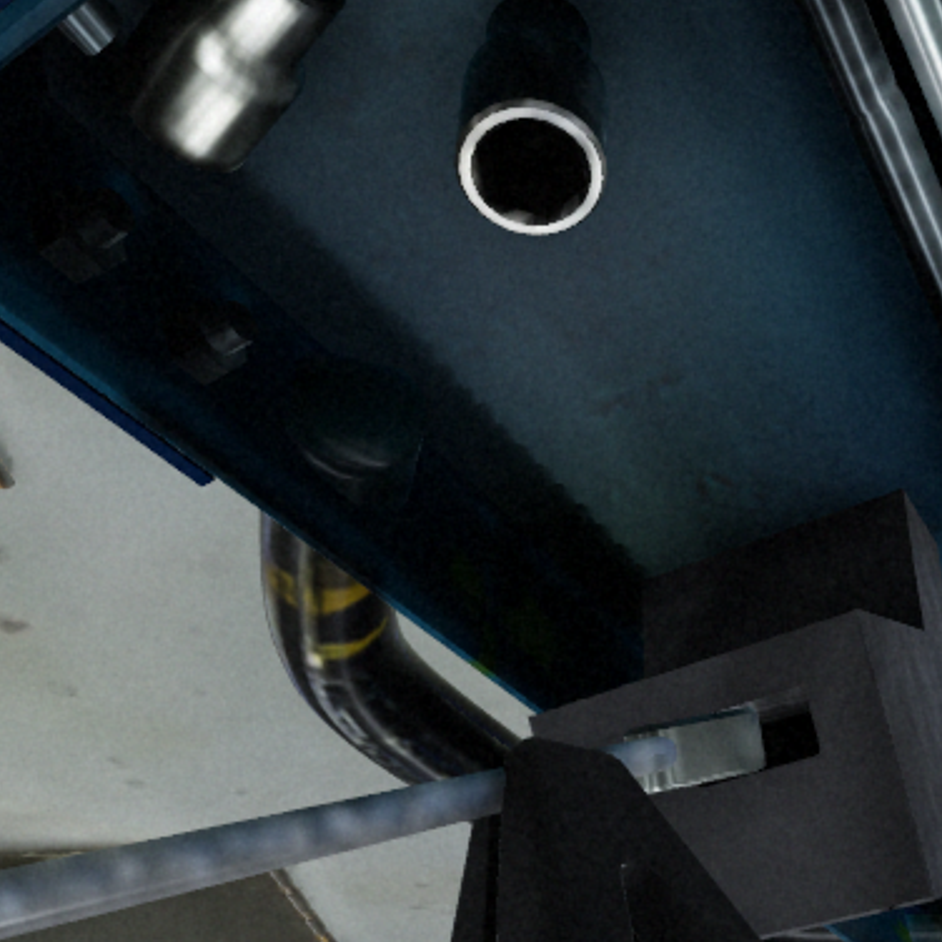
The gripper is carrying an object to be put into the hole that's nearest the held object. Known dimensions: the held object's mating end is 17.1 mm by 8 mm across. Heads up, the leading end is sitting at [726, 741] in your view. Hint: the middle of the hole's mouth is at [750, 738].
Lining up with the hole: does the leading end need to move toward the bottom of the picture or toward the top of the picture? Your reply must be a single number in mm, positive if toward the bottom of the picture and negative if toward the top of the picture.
-0.4
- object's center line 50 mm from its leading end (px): [485, 797]
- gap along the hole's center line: 8.4 mm

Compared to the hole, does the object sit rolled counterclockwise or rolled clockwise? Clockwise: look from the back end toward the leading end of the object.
clockwise

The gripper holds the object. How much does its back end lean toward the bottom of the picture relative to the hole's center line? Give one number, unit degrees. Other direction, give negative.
+6

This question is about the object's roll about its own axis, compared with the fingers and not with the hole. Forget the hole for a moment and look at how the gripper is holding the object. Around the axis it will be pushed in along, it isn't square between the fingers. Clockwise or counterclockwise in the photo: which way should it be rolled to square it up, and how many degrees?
counterclockwise, 20 degrees

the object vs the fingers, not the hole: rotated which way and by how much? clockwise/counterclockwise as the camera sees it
clockwise, 20°

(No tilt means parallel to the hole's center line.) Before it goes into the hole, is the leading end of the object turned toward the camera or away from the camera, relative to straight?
toward
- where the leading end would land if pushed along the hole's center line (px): [749, 740]
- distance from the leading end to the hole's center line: 0.4 mm
